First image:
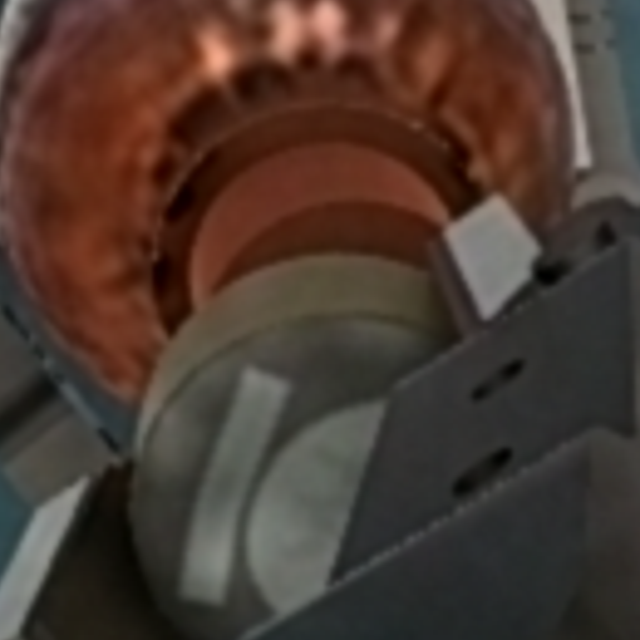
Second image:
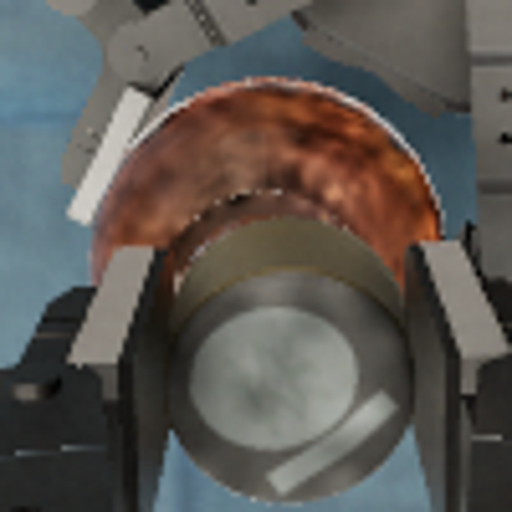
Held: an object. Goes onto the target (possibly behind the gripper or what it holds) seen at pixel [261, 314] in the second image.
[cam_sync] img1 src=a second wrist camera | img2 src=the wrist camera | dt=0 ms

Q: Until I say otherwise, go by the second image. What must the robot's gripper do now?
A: Swing the object's tail end 11° toward the top of the picture, pivoting on its leading end. Move the object 4 mm to the left. Then push it straight on.
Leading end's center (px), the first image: (339, 446)
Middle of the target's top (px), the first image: (350, 339)
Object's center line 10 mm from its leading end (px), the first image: (341, 487)
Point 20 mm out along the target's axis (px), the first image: (386, 441)
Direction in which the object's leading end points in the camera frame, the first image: [-0.05, -0.02, 1.00]
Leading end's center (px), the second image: (289, 331)
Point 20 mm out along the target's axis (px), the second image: (258, 343)
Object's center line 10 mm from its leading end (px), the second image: (289, 363)
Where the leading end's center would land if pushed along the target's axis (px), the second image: (288, 310)
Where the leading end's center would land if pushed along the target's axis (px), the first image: (316, 368)
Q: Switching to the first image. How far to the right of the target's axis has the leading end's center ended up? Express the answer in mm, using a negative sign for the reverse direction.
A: -4
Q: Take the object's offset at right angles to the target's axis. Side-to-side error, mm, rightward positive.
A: -4 mm
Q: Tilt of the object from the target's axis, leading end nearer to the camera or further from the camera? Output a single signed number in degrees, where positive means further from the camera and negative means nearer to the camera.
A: 11
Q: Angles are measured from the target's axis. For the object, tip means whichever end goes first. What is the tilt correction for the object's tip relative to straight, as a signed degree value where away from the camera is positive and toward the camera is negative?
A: -11°
